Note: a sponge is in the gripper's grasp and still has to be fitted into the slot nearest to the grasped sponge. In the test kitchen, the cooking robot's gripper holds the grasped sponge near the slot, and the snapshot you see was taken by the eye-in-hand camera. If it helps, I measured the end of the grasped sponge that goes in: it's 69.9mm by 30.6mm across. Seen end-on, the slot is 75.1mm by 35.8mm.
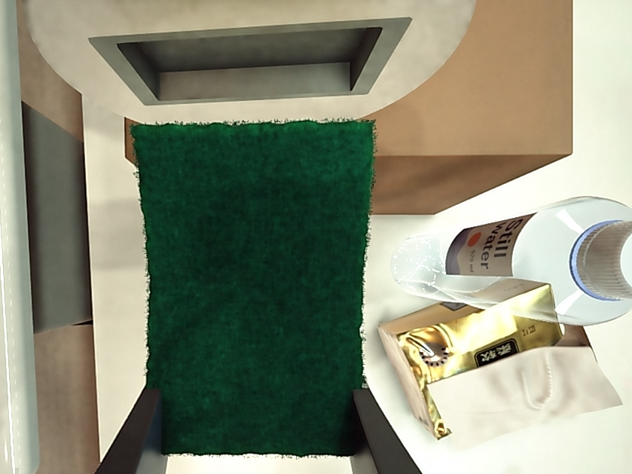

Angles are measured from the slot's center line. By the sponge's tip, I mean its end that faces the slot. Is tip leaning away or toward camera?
toward

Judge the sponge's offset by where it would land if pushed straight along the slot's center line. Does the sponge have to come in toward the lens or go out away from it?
out
